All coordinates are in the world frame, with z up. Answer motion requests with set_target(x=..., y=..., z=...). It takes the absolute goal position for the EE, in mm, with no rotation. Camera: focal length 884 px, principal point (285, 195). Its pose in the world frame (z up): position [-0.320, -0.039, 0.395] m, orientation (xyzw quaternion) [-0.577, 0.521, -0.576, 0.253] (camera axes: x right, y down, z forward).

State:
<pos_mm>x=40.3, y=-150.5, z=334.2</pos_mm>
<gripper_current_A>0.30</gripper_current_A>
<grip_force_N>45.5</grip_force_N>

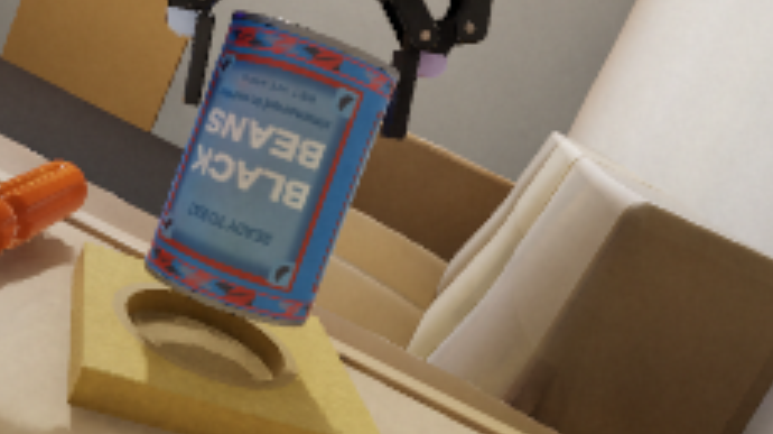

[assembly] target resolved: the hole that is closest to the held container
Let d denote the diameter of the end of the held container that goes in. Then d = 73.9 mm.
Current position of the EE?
x=40.3, y=-150.5, z=334.2

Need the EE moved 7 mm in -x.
set_target(x=33.3, y=-150.5, z=334.2)

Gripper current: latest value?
0.30 A
